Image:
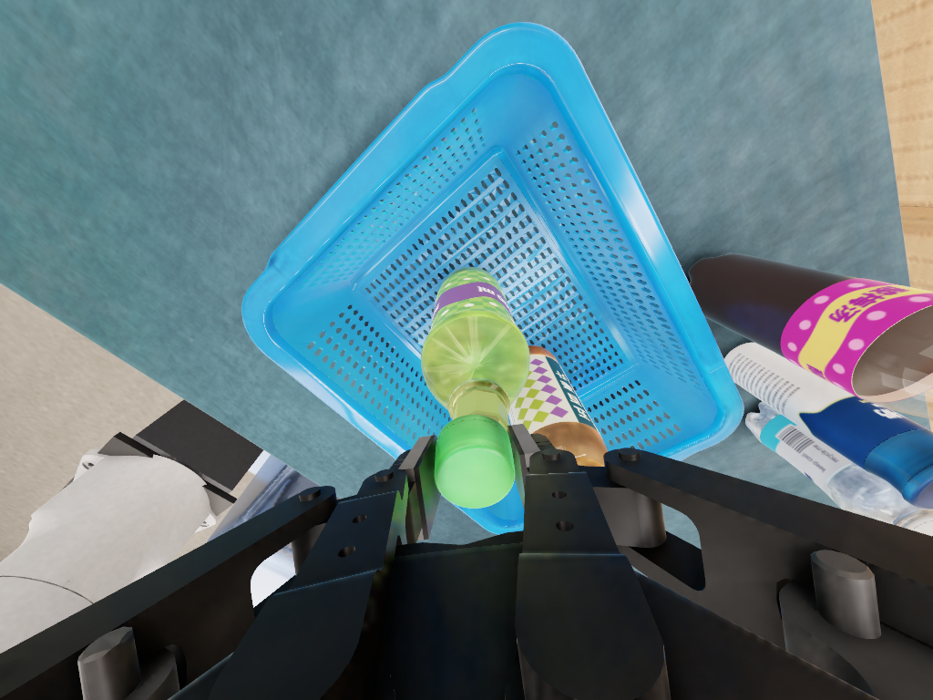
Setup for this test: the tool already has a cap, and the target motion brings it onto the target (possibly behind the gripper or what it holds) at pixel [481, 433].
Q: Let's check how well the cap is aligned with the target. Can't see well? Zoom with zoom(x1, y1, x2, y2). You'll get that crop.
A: zoom(390, 390, 540, 540)
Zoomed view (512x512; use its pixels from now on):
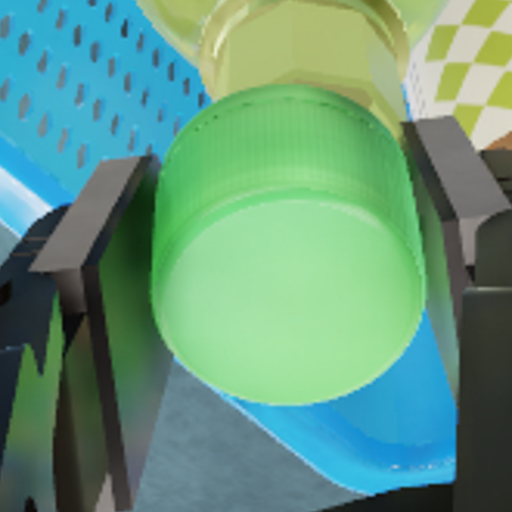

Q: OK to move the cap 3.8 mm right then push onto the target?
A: No. Tilt the cap's tail end 8 deg farther from the camera, pivoting on its leading end. Then make that move, and push it straight on.
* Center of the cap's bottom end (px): [284, 193]
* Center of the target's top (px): [312, 148]
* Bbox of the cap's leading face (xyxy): [158, 82, 410, 295]
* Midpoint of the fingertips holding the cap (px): [288, 236]
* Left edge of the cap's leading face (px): [158, 200]
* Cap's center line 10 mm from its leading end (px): [286, 249]
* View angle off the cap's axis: 37 deg
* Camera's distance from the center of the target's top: 13.5 cm
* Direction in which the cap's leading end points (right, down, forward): [-0.01, -0.32, 0.95]
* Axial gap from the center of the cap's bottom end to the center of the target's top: 6.6 mm
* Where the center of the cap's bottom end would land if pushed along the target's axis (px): [282, 154]
